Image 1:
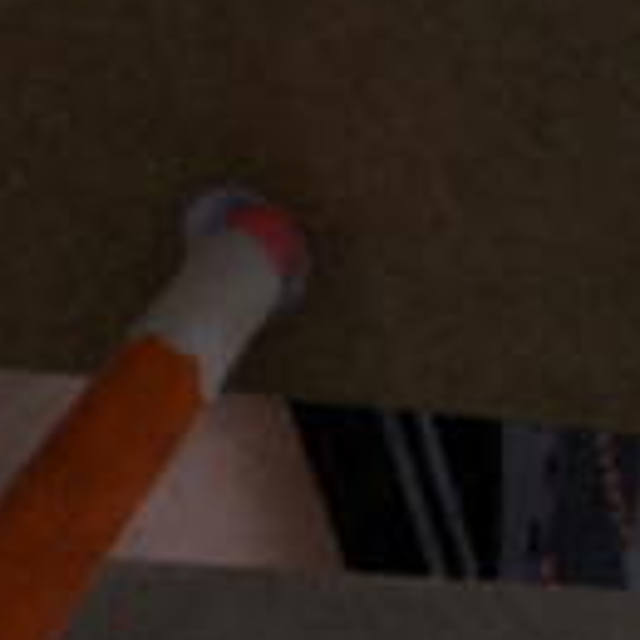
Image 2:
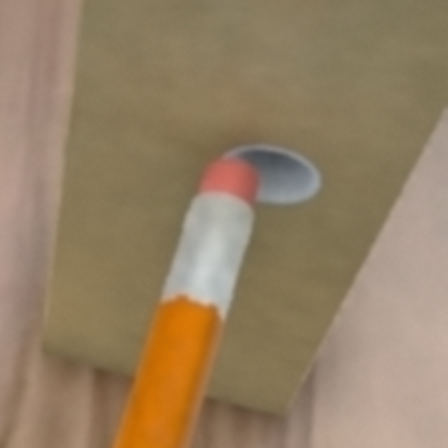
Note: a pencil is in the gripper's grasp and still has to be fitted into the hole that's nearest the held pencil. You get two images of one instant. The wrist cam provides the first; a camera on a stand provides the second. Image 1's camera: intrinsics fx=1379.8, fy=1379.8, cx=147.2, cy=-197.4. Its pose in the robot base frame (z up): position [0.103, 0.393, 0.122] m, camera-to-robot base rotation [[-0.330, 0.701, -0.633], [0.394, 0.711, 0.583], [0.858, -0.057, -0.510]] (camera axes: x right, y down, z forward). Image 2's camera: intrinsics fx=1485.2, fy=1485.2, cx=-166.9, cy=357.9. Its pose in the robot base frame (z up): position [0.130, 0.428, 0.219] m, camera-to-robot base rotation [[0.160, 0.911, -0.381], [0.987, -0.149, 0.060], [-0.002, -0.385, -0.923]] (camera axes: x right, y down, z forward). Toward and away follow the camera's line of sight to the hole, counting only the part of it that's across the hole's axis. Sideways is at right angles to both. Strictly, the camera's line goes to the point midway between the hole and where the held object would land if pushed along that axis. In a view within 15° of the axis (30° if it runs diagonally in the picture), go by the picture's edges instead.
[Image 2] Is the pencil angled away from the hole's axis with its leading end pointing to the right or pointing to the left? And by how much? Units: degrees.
right, 2°

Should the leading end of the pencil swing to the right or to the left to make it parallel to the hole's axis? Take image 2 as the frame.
left

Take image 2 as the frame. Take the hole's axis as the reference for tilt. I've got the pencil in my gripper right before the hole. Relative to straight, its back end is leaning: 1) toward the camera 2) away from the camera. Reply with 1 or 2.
1

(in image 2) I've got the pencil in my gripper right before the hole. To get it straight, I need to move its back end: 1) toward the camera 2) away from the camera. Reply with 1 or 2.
2

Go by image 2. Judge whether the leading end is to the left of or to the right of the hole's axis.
left

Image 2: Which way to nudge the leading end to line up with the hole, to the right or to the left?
right

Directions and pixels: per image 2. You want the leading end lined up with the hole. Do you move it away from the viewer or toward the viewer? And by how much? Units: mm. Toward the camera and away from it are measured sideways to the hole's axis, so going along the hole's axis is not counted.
away, 5.0 mm
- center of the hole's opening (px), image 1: (244, 250)
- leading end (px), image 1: (266, 233)
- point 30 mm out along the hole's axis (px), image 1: (57, 503)
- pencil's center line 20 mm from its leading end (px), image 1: (154, 387)
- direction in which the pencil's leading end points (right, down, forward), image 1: [0.45, -0.26, 0.85]
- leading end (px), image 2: (234, 171)
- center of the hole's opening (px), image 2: (268, 175)
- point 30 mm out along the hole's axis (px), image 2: (211, 404)
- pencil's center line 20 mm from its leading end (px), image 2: (189, 320)
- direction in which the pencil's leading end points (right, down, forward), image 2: [0.35, -0.85, 0.39]
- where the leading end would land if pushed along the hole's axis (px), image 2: (241, 145)
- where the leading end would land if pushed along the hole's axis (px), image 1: (283, 209)

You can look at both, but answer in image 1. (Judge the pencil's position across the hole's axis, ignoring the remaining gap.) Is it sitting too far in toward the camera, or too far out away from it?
Too far in toward the camera

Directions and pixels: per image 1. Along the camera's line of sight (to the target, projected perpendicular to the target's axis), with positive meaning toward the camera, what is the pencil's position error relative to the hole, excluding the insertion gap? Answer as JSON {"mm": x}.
{"mm": 6.2}
